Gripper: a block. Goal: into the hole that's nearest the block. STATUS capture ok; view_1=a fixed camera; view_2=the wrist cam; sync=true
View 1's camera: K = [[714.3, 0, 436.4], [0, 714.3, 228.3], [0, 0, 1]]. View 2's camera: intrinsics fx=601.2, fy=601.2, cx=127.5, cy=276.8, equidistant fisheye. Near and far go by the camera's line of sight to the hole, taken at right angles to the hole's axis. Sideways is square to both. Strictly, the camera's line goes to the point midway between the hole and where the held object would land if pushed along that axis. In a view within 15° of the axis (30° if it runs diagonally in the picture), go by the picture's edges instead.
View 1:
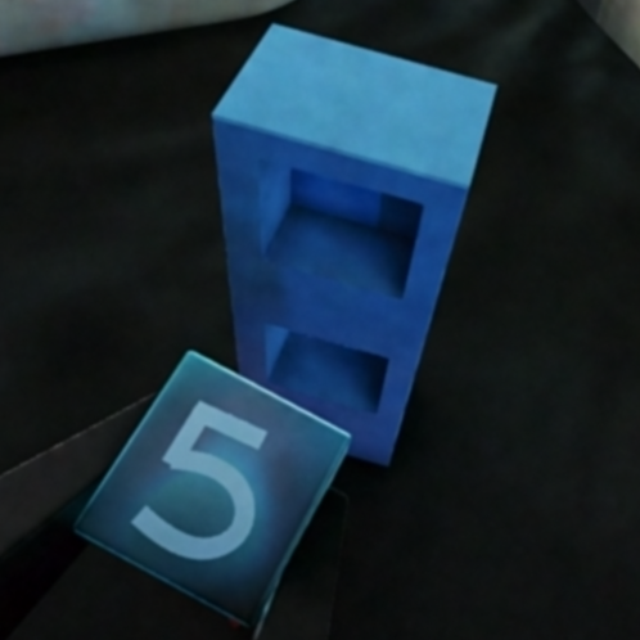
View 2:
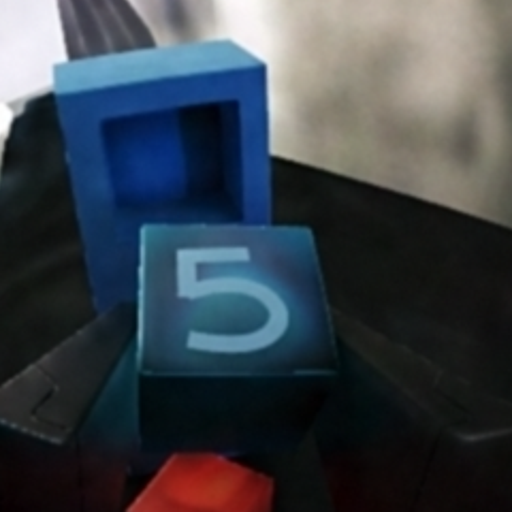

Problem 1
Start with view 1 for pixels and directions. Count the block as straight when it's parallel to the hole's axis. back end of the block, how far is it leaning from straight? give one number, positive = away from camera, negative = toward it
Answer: +18°
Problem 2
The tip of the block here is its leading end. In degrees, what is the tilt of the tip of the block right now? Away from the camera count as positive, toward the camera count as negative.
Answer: -18°
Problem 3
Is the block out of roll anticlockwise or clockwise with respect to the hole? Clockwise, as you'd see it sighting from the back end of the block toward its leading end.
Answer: clockwise
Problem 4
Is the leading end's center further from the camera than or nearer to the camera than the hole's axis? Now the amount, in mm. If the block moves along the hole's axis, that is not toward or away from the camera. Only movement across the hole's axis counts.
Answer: further, 6.5 mm
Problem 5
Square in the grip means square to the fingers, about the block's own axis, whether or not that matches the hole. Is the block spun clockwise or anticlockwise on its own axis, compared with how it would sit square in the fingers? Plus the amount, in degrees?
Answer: clockwise, 1°
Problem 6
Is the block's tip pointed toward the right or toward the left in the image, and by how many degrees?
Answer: Toward the right, 8°
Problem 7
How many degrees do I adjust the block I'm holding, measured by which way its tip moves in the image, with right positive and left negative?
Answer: -8°
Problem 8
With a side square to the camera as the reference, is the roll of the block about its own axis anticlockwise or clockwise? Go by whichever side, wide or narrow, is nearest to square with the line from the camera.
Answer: anticlockwise
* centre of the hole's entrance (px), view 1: (335, 234)
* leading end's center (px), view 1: (275, 405)
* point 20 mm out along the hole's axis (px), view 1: (302, 313)
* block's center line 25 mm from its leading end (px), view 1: (196, 542)
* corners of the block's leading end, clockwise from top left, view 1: (188, 348), (353, 435), (347, 451), (214, 380)
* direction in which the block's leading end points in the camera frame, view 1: [0.44, -0.81, 0.40]
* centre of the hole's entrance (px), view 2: (176, 172)
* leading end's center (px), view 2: (219, 278)
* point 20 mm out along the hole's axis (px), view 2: (196, 210)
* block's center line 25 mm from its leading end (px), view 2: (228, 393)
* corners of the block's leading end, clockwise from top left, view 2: (141, 222), (311, 225), (281, 322), (142, 322)
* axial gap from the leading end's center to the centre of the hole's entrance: 35.5 mm
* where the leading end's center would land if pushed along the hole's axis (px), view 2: (181, 197)
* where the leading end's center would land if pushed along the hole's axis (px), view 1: (337, 255)
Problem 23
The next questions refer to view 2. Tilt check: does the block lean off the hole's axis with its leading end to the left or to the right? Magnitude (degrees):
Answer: right, 16°
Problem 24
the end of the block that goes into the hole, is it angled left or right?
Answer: right
